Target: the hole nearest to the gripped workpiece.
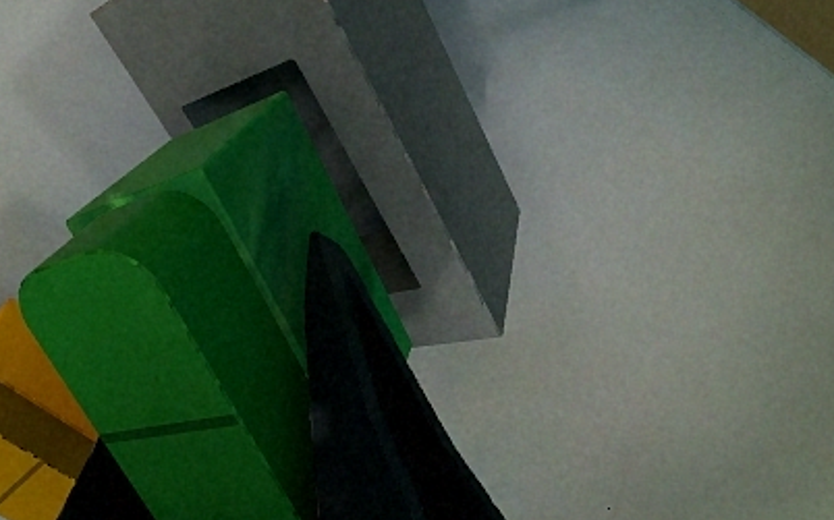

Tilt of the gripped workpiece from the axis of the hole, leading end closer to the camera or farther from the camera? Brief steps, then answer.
Leading end at (290, 242)
50 mm back along its center line: (185, 398)
If it were straight, that would be at (189, 431)
The difference has a component of 23.3 px closer to the camera
At about 3.27 px/mm, that's 23.3 / 3.27 = 7.1 mm
Its back end leans asin(7.1 / 50) = 8° that way, so its leading end points farther from the camera
Answer: farther

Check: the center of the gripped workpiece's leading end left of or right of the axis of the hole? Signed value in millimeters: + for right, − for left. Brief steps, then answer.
Leading end at (290, 242), hole at (302, 198)
Gap along the axis ≈ 14.9 mm
Pushed straight in, it lands at (311, 203)
Its miss has a component of 10.0 px right
Scale that way ≈ 4.31 px/mm
Offset = 10.0 / 4.31 = 2.3 mm
Answer: 2.3

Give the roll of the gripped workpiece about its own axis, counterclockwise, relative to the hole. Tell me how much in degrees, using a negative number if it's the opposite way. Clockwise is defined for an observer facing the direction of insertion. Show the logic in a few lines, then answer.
Across its leading end, its midline runs from (223, 116) to (350, 356)
Matched to the hole, that would run from (224, 116) to (349, 357)
So it's rolled about 0°
Answer: 0

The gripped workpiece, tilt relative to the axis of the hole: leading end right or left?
right
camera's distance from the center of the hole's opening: 16.0 cm
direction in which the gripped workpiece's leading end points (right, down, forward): [0.37, -0.43, 0.82]
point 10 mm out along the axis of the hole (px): (288, 224)
